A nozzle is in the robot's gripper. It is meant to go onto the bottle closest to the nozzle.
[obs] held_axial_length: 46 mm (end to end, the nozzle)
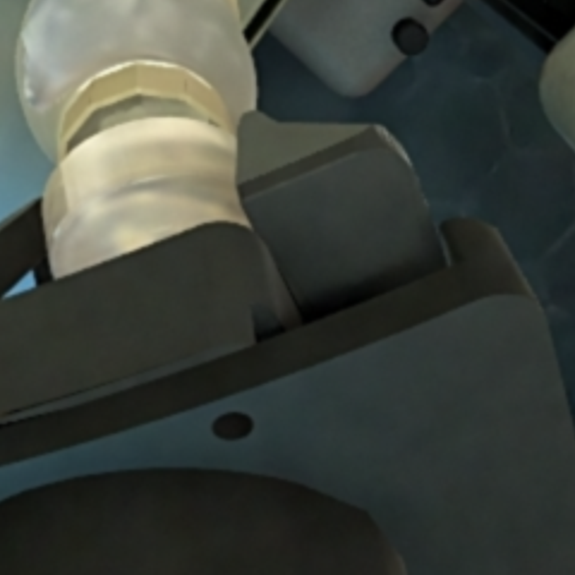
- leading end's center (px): x=150, y=193
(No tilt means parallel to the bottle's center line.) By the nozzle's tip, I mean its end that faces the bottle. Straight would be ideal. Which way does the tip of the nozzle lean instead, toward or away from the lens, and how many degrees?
Toward the lens, 19°
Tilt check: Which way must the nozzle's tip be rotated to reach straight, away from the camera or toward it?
The tip must be rotated 19° away from the camera.
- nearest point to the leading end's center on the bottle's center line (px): x=148, y=193
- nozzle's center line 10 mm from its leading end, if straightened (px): x=150, y=218
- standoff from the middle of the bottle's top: 0.80 cm
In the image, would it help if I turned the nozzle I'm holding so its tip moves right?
Yes
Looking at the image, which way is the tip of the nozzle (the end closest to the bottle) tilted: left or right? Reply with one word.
left
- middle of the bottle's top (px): x=148, y=175
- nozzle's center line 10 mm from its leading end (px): x=156, y=231
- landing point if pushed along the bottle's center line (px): x=149, y=175
